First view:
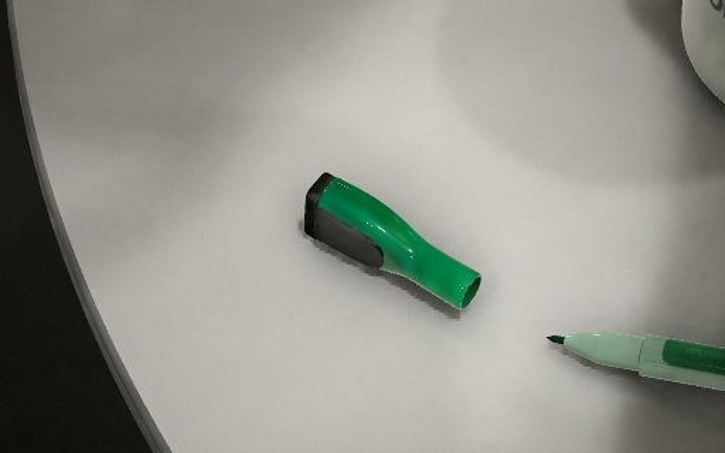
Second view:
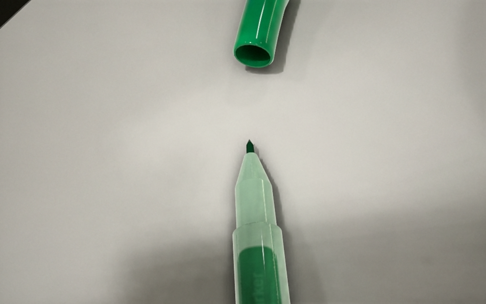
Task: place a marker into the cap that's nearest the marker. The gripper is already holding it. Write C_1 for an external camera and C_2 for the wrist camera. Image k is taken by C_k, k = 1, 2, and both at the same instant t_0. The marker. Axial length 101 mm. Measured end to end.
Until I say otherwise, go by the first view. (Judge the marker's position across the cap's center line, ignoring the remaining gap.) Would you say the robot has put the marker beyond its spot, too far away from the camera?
Yes
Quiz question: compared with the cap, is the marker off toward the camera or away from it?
Away from it
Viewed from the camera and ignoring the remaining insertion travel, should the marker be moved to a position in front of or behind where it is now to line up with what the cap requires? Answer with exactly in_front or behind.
in_front
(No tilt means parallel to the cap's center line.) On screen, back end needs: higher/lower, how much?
Lower, 20°
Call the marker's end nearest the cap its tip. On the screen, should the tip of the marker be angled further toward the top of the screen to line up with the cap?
Yes
